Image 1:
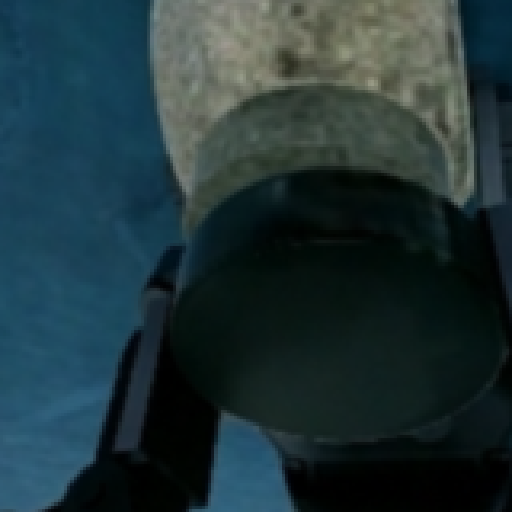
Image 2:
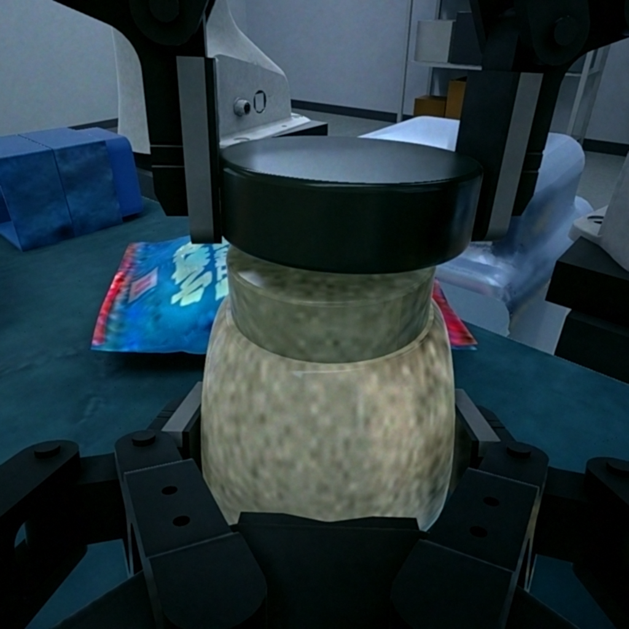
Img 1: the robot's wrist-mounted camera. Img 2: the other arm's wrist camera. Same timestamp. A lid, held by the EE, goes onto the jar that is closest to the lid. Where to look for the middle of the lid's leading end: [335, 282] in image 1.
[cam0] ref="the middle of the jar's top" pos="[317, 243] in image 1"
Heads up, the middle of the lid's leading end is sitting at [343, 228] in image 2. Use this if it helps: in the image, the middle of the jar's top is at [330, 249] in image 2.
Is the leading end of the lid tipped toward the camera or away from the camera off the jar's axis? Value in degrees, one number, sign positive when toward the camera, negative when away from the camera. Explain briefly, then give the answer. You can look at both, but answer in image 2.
Leading end at [343, 228]
10 mm back along its center line: [346, 188]
If it were straight, that would be at [344, 188]
The difference has a component of 1.2 px away from the camera
At about 1.35 px/mm, that's 1.2 / 1.35 = 0.9 mm
Its rear end leans asin(0.9 / 10) = 5° that way, so its leading end points toward the camera
So: 5

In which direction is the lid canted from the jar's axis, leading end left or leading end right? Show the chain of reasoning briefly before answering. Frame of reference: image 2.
Leading end at [343, 228]
10 mm back along its center line: [346, 188]
If it were straight, that would be at [344, 188]
The difference has a component of 1.3 px right
At about 4.22 px/mm, that's 1.3 / 4.22 = 0.3 mm
Its rear end leans asin(0.3 / 10) = 2° that way, so its leading end points left
So: left

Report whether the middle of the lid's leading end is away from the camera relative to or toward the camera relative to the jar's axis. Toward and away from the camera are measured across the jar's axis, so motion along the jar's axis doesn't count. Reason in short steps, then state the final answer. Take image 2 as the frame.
Image 2: leading end at [343, 228], jar at [330, 249]
Image 1: leading end at [335, 282], jar at [317, 243]
Let g be the gap along the axis, d the offset away from image 2's camera, and s the offset to the right in image 2
s ≈ 3.1 mm
In image 2 it looks 5.1 mm out along the axis: 0.91 g + 0.42 d - 0.01 s = 5.1
In image 1 it looks 7.5 mm out along the axis: 0.77 g - 0.62 d - 0.14 s = 7.5
Solving: g = 7.3 mm, d = -3.7 mm
So: toward

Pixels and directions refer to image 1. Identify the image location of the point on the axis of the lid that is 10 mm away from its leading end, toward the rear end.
[335, 321]

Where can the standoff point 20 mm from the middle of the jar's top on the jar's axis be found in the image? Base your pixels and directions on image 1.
[313, 326]

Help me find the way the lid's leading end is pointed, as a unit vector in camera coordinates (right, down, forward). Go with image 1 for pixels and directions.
[0.07, -0.68, 0.73]

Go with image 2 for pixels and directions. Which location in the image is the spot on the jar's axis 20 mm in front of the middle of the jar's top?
[332, 173]

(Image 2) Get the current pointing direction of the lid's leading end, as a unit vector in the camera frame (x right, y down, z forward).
[-0.04, 0.89, 0.46]

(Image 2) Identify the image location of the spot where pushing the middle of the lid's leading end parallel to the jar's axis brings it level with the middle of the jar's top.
[342, 255]

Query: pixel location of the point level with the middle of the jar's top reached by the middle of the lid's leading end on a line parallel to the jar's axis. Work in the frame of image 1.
[335, 253]

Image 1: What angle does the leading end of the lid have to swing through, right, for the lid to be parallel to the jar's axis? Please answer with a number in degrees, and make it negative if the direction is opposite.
1
